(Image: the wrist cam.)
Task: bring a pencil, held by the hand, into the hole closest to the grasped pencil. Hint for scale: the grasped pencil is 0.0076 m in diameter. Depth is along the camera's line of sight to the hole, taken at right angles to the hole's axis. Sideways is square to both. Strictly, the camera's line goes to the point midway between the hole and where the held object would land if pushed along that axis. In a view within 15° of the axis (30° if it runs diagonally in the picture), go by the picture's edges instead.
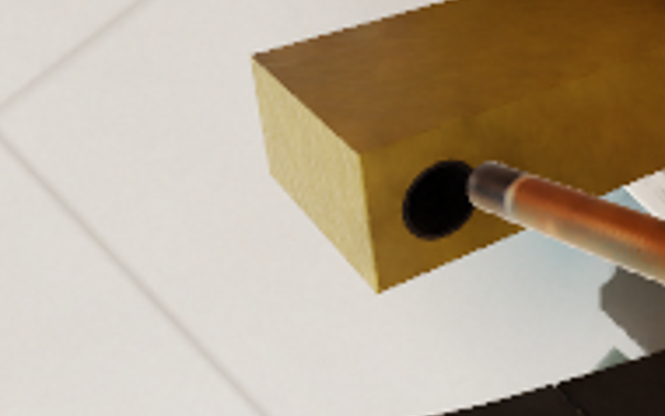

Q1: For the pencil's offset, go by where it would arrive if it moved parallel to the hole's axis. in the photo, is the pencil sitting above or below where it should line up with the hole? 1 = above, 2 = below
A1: 1
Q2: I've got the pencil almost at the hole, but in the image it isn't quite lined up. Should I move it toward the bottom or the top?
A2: bottom
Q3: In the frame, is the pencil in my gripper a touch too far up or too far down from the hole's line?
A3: up
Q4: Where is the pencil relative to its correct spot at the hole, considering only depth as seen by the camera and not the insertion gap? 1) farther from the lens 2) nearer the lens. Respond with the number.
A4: 2
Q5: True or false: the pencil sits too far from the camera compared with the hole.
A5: False
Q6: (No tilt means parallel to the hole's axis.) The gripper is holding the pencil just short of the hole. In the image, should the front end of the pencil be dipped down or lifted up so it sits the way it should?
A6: up
